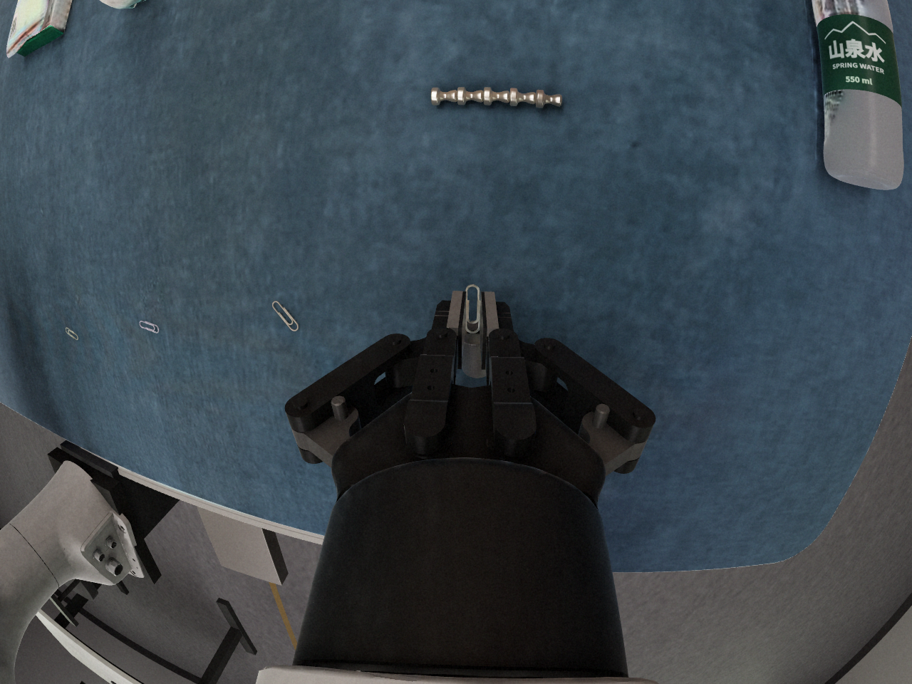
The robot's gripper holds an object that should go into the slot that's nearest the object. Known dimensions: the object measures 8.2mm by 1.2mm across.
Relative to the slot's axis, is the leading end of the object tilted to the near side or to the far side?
Near side
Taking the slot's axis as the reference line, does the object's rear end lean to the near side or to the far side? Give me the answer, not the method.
Far side
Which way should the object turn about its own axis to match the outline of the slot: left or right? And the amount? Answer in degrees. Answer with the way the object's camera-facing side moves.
2° left
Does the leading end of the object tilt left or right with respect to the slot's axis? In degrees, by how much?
5° left
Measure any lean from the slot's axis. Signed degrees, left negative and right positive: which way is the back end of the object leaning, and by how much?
+5°
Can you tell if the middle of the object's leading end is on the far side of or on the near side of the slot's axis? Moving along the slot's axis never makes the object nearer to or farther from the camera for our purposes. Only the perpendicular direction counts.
Near side
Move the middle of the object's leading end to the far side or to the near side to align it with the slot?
Far side
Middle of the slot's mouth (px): [475, 332]
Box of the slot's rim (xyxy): [466, 330, 484, 333]
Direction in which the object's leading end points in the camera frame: [0.00, 0.83, 0.56]
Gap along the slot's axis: 0.8 mm
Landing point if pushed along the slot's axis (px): [472, 334]
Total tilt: 12°
